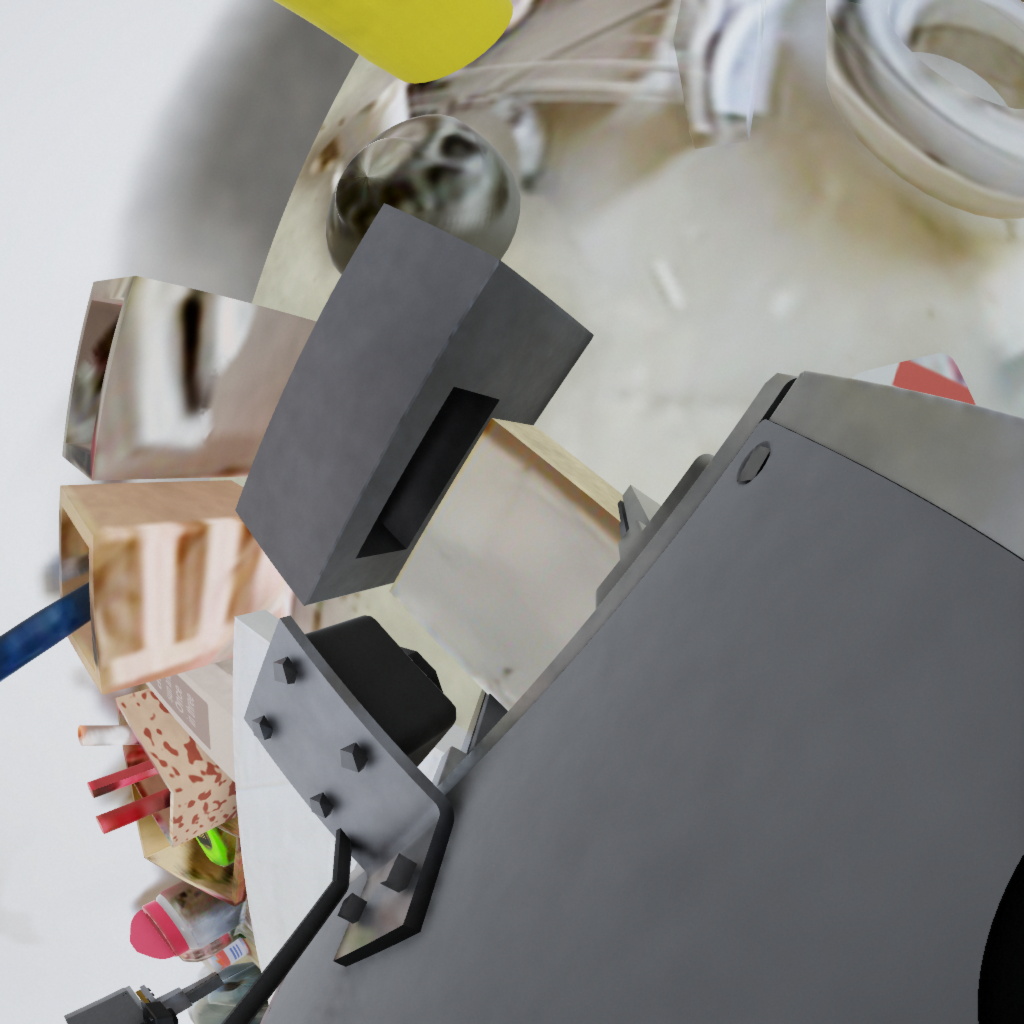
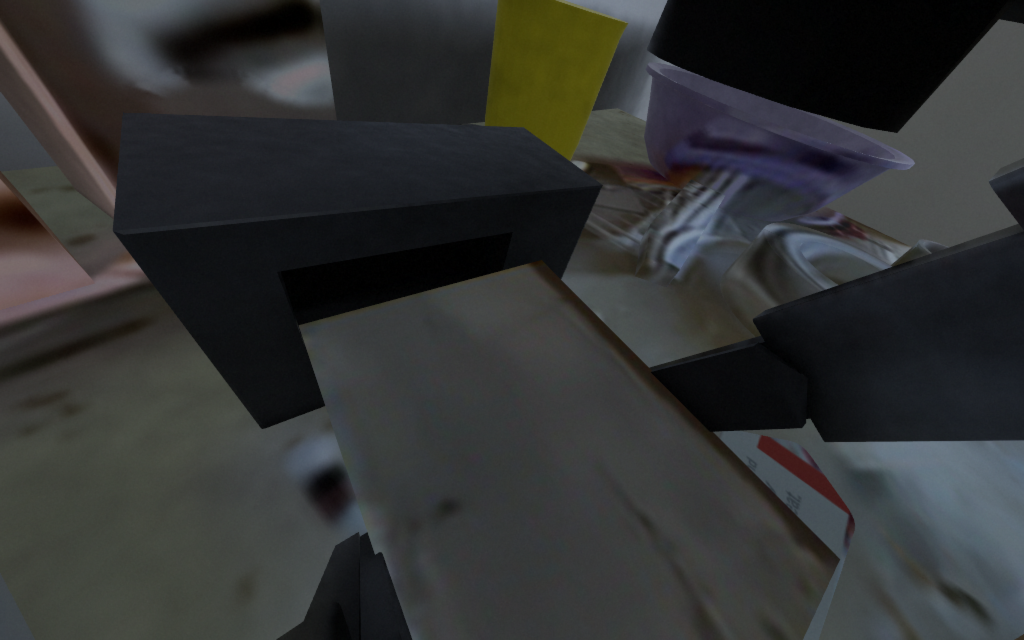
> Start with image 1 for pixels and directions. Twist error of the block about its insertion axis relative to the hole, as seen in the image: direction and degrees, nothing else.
counterclockwise 1.5°
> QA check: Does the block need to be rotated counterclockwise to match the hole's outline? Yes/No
No
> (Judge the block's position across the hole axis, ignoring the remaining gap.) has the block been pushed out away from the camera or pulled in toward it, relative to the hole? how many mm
pulled in toward the camera, 0.6 mm
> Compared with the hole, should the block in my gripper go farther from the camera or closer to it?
It should go farther from the camera.
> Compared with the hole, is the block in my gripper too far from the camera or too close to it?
It's too close to the camera.
